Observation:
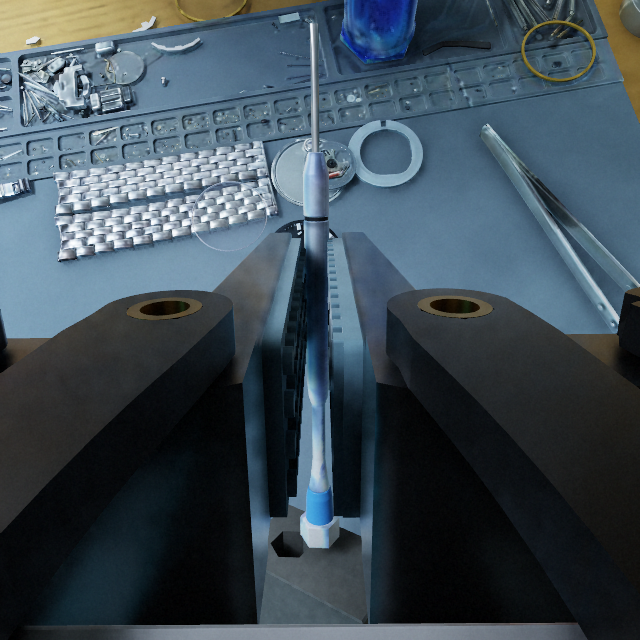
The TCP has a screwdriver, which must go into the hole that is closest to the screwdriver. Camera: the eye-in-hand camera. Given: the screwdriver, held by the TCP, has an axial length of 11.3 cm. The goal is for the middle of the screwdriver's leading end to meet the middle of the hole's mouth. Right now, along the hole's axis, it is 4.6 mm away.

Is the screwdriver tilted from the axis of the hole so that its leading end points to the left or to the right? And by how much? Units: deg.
1 degree left
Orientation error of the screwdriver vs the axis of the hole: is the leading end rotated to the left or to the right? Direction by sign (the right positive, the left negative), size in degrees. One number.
-1
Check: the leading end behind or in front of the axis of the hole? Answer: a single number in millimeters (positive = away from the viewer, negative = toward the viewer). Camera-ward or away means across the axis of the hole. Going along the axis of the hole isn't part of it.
-3.1
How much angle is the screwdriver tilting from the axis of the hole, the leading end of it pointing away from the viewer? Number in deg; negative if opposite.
-1
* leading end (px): (319, 536)
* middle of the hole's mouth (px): (290, 543)
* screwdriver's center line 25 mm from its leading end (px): (318, 448)
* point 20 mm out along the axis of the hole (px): (287, 477)
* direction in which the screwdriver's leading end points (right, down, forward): [0.01, 0.95, 0.32]
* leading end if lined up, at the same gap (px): (290, 529)
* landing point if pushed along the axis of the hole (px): (320, 551)
